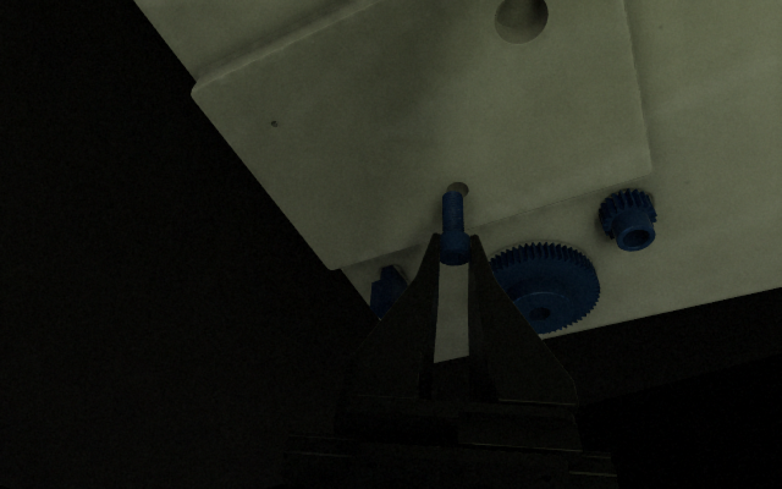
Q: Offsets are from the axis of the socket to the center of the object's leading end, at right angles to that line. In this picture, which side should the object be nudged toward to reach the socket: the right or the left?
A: It should be nudged toward the right.
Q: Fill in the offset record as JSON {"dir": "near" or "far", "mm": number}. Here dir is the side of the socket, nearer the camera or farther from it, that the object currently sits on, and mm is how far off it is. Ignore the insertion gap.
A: {"dir": "near", "mm": 5.1}
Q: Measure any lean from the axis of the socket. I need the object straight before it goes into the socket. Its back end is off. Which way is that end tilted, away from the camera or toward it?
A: Away from the camera.
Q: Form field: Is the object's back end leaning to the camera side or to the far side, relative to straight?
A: The back end leans 13.3° to the far side.
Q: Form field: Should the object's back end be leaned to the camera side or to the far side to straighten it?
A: The back end should be leaned 13.3° to the camera side.
